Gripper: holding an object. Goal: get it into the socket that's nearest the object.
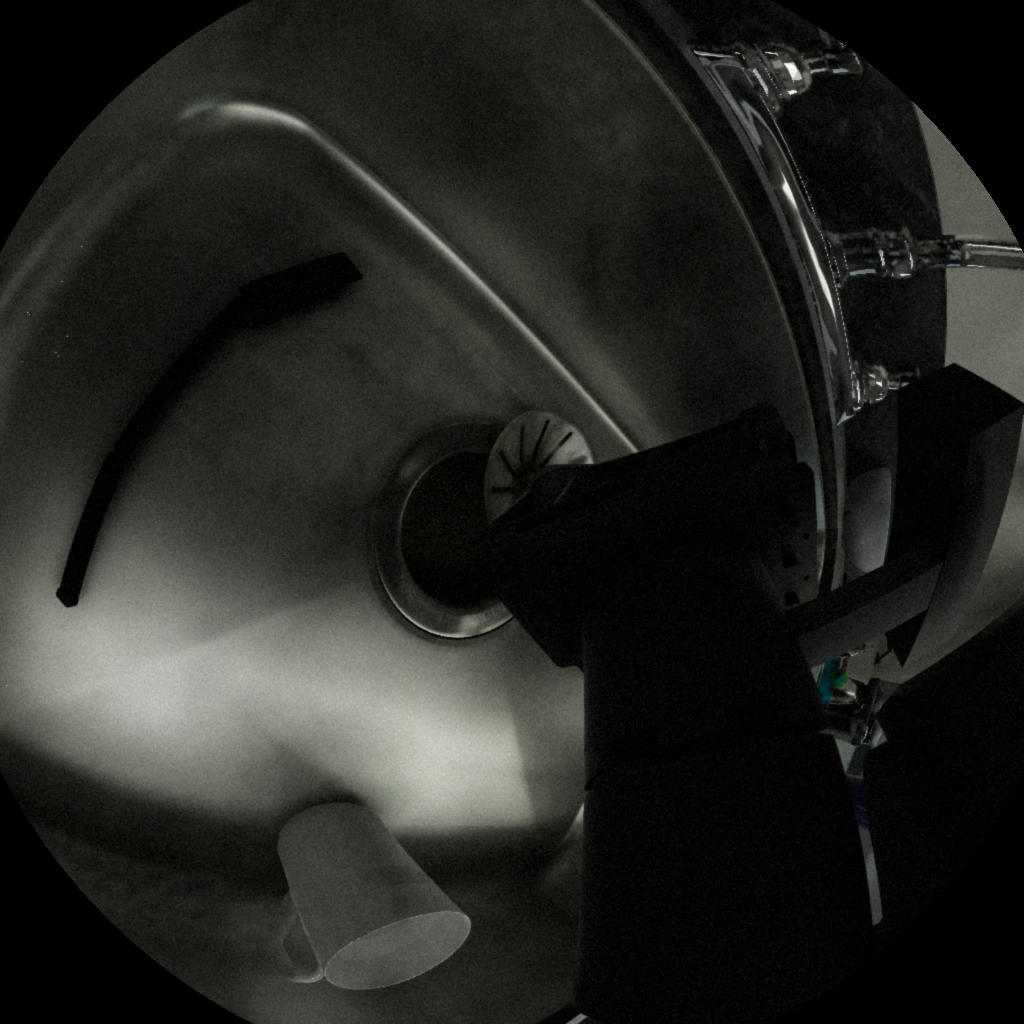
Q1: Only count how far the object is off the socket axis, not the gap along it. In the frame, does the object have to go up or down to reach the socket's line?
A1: It has to go down in the frame.
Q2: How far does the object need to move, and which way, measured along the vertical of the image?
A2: 27.6 mm toward the bottom
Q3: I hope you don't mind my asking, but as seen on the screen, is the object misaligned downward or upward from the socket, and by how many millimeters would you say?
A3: Upward, 27.6 mm
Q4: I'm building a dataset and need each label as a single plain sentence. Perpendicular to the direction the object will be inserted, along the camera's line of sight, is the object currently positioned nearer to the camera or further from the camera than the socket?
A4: It is positioned further from the camera.
